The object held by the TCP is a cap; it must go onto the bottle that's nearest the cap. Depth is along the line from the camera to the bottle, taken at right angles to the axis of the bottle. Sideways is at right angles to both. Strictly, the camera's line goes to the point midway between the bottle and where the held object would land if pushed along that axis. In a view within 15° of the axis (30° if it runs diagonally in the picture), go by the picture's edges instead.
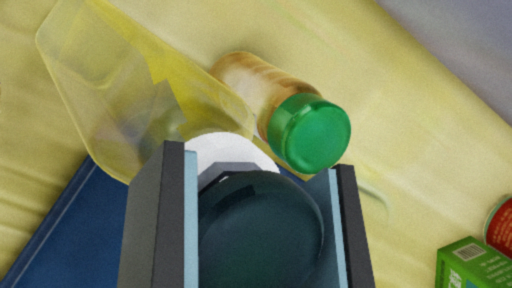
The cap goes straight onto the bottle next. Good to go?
Not yet. Swing the cap's back end 6.3° away from the camera, pivoting on its leading end. Then push it straight on.

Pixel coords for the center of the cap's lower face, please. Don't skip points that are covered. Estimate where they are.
[246, 235]

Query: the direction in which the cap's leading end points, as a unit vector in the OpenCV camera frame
[-0.36, -0.30, 0.88]

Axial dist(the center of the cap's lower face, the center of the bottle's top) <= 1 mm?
No

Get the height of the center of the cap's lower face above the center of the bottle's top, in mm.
6.8

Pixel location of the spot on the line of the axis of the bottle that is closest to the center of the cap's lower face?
[246, 234]

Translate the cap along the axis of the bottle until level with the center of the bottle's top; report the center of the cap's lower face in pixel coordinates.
[234, 220]
